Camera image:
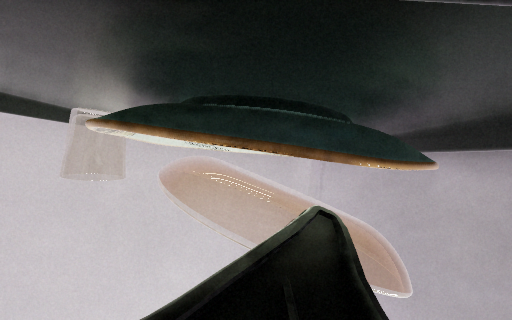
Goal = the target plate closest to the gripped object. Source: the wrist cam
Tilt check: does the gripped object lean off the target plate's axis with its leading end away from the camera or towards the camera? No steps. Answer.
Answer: away

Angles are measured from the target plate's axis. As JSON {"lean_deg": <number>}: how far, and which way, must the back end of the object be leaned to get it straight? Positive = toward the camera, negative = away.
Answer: {"lean_deg": -4}
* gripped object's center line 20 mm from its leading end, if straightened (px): (279, 216)

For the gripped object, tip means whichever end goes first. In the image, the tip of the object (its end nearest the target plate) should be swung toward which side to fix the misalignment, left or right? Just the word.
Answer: left

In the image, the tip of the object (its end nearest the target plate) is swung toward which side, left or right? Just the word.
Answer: right
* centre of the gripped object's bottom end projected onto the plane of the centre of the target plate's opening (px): (286, 150)
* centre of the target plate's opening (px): (255, 148)
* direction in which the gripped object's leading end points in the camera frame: [0.39, -0.92, 0.03]
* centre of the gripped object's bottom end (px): (282, 186)
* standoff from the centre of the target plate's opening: 23.2 mm
